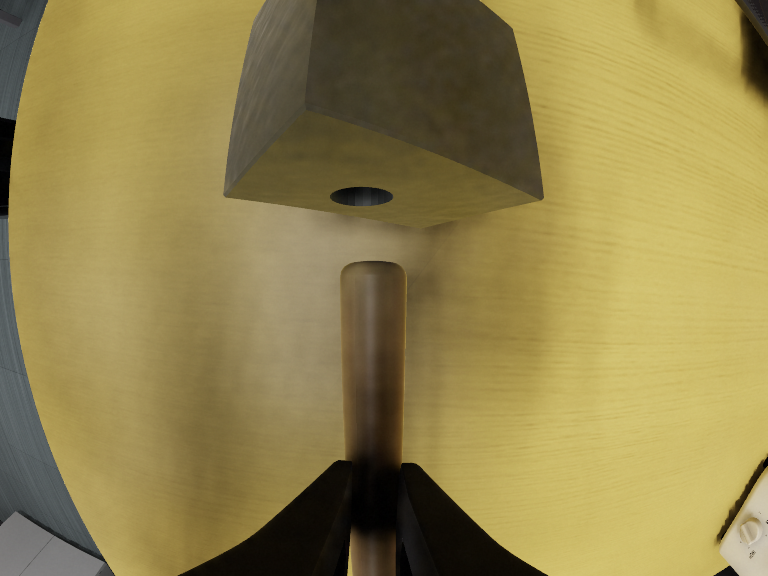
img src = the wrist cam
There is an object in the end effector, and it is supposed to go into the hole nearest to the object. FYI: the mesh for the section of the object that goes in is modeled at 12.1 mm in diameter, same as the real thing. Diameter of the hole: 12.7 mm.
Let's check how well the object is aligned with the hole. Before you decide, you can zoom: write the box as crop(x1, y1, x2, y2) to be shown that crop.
crop(230, 160, 630, 560)
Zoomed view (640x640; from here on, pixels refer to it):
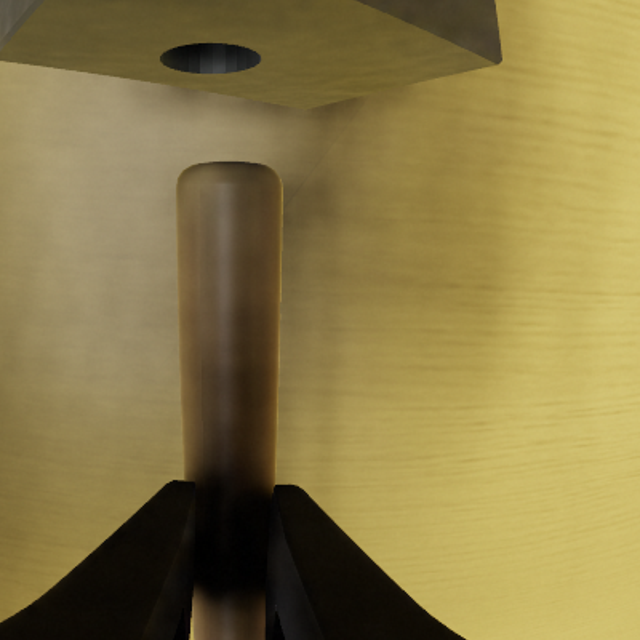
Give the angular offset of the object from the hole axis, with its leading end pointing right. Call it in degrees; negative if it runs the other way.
0.7
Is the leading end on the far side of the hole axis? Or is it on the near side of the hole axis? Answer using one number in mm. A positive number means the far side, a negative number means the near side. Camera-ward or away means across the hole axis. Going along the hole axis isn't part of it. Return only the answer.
-4.3
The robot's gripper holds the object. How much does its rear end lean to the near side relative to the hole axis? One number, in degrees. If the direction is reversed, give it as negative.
0.2
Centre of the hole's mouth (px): (210, 59)
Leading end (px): (229, 165)
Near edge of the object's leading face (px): (230, 158)
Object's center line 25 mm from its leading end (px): (228, 382)
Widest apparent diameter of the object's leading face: 102 px
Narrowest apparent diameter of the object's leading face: 14 px
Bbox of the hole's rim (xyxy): [159, 42, 261, 74]
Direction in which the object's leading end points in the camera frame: [0.00, -1.00, 0.06]
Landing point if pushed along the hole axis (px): (229, 48)
